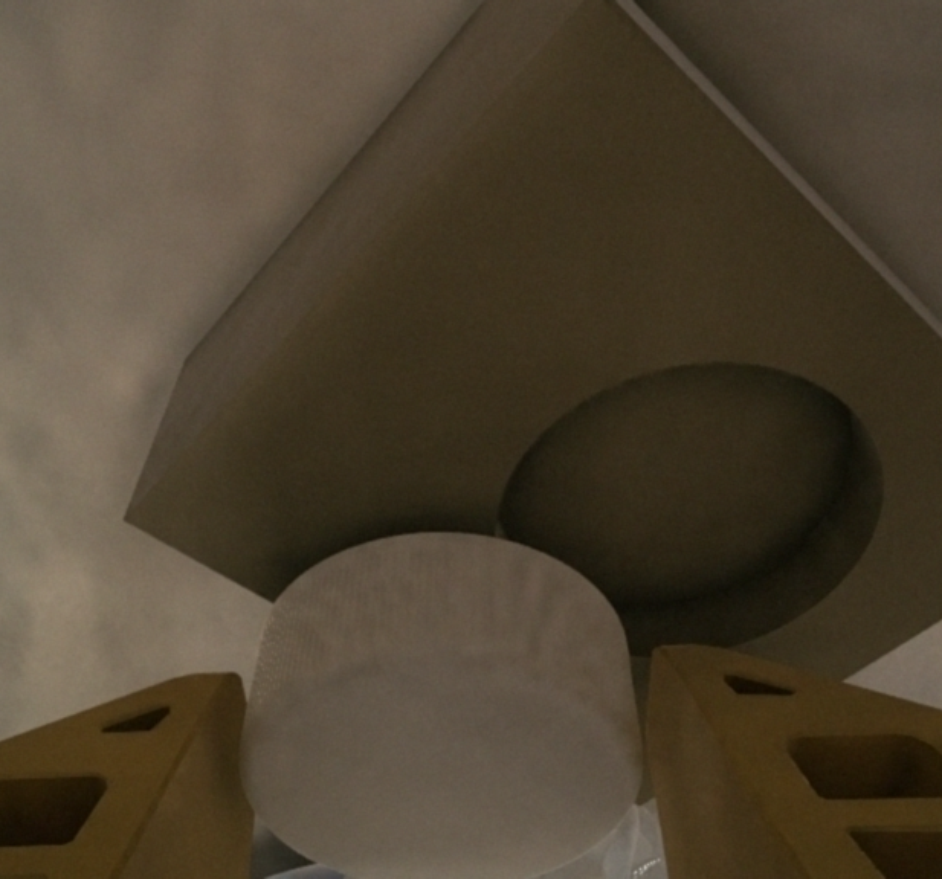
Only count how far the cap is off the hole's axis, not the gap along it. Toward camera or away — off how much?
8 mm away from the camera.
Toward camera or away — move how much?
8 mm toward the camera.
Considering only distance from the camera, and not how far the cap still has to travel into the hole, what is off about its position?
It is too far from the camera
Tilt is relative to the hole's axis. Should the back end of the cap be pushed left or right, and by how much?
Right, 2°
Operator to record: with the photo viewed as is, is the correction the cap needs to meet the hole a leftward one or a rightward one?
Rightward
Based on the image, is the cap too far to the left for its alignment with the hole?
Yes
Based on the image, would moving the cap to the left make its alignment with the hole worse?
Yes
